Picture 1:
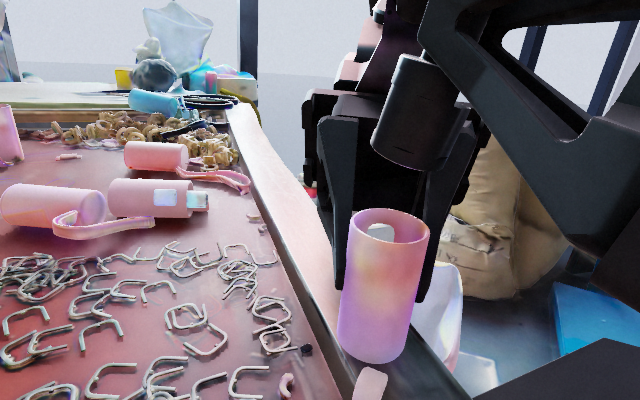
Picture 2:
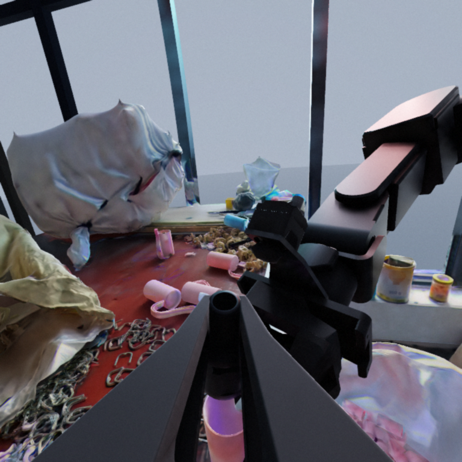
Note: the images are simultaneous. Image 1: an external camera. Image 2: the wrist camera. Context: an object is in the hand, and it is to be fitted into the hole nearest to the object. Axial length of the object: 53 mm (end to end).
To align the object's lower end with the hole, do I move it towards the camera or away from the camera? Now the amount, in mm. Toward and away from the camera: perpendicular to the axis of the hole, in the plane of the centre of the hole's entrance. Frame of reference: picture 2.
away, 2 mm
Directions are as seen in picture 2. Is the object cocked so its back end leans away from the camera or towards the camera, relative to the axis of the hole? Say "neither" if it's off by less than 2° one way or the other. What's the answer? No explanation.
towards
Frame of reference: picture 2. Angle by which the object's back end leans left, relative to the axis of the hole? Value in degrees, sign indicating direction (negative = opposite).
-4
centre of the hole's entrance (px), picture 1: (389, 224)
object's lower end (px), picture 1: (405, 155)
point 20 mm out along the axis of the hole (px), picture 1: (398, 176)
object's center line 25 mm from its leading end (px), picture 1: (434, 85)
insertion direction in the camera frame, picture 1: [-0.08, 0.91, 0.40]
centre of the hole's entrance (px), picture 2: (228, 406)
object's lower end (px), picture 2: (224, 372)
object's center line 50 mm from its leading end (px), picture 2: (224, 305)
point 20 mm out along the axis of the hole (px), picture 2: (225, 381)
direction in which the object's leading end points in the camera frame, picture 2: [-0.02, 0.88, 0.48]
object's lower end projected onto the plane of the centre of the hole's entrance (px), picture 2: (228, 410)
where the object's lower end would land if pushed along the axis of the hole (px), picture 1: (392, 226)
